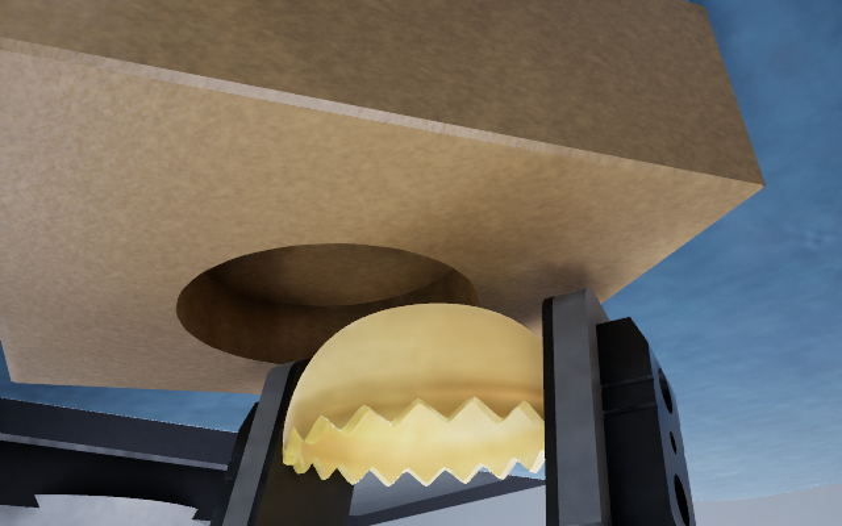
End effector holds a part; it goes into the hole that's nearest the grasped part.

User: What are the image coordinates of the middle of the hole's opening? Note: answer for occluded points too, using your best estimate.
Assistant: (331, 315)
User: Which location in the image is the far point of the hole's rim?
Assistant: (341, 365)
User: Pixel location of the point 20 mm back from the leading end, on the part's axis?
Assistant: (434, 449)
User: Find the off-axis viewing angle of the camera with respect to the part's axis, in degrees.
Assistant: 69 deg
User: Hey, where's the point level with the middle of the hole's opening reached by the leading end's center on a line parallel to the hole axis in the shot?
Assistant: (427, 314)
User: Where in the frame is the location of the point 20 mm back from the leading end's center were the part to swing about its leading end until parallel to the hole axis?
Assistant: (438, 449)
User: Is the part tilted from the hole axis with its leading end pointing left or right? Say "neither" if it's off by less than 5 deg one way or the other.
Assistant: neither
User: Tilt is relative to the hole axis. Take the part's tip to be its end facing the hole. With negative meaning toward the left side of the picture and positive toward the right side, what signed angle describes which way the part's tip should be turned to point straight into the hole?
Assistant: -2°
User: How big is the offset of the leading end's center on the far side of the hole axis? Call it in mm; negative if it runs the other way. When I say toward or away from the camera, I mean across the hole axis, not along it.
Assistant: 2
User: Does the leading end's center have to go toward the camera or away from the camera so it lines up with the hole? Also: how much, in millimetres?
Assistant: Toward, 2 mm
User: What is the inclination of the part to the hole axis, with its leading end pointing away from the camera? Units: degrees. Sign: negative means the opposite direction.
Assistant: -1
